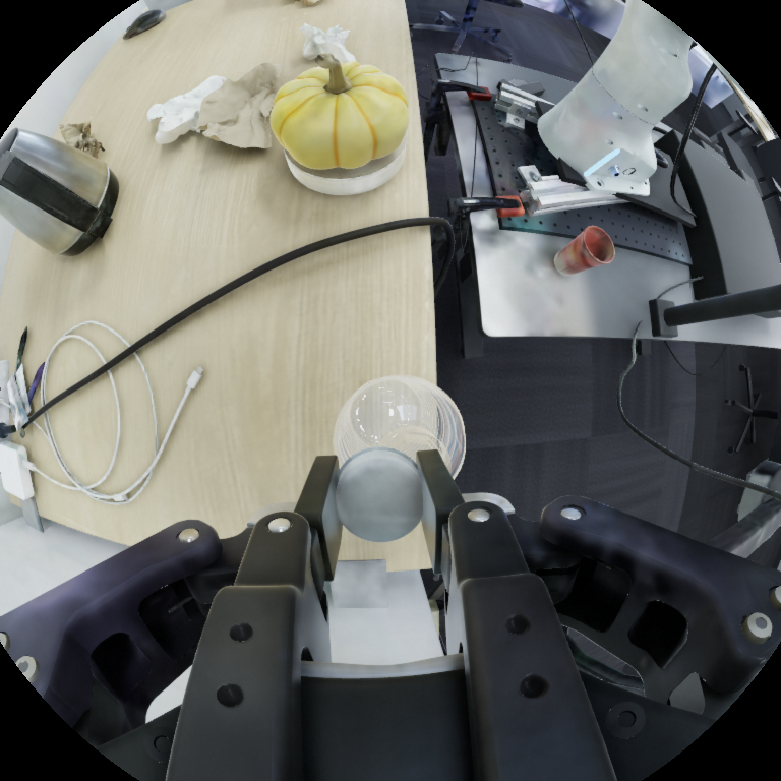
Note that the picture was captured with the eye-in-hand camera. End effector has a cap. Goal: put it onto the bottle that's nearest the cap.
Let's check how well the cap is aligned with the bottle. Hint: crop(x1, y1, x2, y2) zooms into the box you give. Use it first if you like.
crop(260, 380, 470, 590)
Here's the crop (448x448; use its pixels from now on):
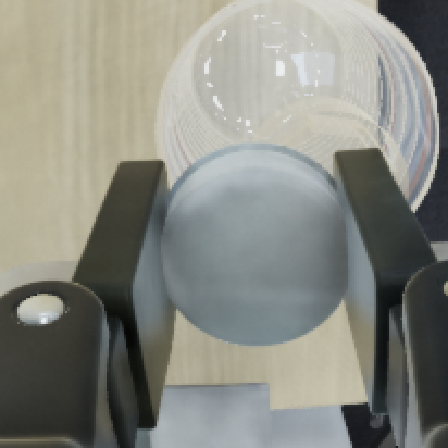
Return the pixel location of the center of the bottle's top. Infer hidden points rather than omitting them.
(330,191)
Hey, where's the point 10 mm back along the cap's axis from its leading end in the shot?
(257,259)
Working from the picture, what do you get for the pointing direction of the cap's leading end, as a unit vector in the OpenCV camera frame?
[-0.05, -0.05, 1.00]
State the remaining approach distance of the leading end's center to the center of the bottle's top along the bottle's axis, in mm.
2.5 mm
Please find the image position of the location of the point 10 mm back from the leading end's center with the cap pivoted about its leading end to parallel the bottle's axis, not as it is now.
(258,257)
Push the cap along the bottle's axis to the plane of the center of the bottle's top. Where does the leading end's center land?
(255,228)
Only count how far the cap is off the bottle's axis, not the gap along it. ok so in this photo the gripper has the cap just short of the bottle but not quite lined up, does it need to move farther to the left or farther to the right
farther to the right
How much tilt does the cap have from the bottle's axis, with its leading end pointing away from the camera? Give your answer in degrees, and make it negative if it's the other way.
-1
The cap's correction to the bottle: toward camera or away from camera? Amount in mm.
Toward camera, 2.4 mm.
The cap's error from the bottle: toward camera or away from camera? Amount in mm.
Away from camera, 2.4 mm.
